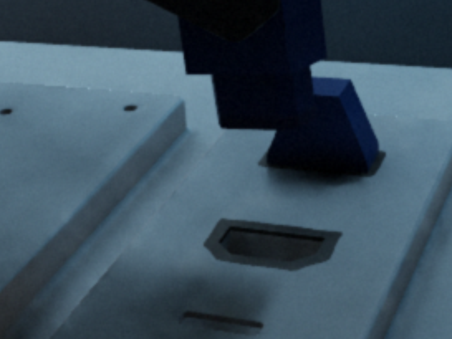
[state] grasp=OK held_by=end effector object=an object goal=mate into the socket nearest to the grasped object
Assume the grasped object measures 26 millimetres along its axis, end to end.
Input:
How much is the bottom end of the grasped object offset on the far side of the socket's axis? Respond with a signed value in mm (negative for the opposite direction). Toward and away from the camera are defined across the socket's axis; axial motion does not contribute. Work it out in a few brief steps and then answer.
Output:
Leading end at (264, 123), socket at (269, 244)
Gap along the axis ≈ 24.1 mm
Pushed straight in, it lands at (269, 244)
Its miss has a component of 0.4 px away from the camera
Scale that way ≈ 2.68 px/mm
Offset = 0.4 / 2.68 = 0.1 mm
Answer: +0.1
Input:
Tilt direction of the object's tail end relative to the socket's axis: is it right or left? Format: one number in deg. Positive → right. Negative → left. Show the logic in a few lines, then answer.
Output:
Leading end at (264, 123)
10 mm back along its center line: (257, 67)
If it were straight, that would be at (261, 69)
The difference has a component of 4.6 px left
At about 5.92 px/mm, that's 4.6 / 5.92 = 0.8 mm
Its tail end leans asin(0.8 / 10) = 5° that way, so its leading end points right
Answer: -5
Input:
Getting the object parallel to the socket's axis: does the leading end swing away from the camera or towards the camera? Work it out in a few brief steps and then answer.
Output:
Leading end at (264, 123)
10 mm back along its center line: (257, 67)
If it were straight, that would be at (261, 69)
The difference has a component of 3.7 px away from the camera
At about 2.14 px/mm, that's 3.7 / 2.14 = 1.7 mm
Its tail end leans asin(1.7 / 10) = 10° that way, so its leading end points towards the camera
Answer: away
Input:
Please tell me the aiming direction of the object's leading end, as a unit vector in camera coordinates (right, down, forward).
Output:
[0.16, 0.94, 0.30]
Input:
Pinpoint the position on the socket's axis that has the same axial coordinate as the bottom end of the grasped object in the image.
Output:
(263, 123)
